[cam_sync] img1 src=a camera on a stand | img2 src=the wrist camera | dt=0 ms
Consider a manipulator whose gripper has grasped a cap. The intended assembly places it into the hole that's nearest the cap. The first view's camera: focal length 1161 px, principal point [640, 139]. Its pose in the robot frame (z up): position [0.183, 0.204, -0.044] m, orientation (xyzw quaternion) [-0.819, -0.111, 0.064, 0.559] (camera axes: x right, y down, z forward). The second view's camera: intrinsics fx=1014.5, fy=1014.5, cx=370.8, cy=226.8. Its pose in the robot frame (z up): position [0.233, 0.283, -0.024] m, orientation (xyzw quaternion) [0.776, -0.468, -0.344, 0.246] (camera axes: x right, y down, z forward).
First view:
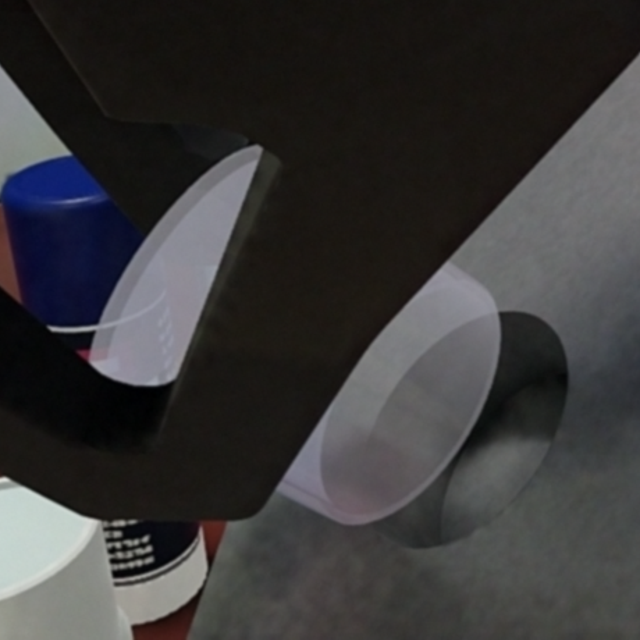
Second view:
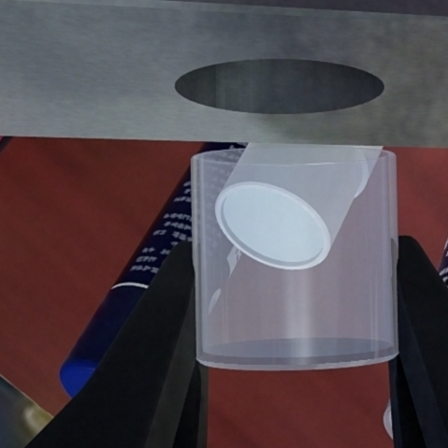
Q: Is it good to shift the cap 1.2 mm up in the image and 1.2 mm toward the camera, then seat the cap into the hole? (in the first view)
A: No. That move goes the wrong way. Tilt the cap's rear end 5° up in the image and 4° toward the camera, pivoting on its leading end. Move the cap 1.2 mm up in the image and 1.2 mm away from the camera. Then slide it straight in.
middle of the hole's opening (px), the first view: [461, 422]
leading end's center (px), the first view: [404, 395]
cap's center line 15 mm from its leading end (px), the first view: [278, 320]
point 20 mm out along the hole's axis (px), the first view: [322, 317]
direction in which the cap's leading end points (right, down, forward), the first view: [0.62, 0.56, 0.55]
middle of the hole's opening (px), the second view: [280, 89]
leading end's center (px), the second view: [294, 156]
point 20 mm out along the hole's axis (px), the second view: [281, 249]
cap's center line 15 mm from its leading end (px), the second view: [296, 278]
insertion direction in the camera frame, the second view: [-0.02, -0.99, 0.13]
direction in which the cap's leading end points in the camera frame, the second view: [-0.02, -1.00, 0.01]
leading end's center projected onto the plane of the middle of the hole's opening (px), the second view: [293, 89]
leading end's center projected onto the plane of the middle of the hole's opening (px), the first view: [460, 436]
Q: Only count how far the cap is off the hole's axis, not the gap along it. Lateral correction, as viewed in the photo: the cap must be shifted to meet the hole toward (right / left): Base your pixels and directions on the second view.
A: Left
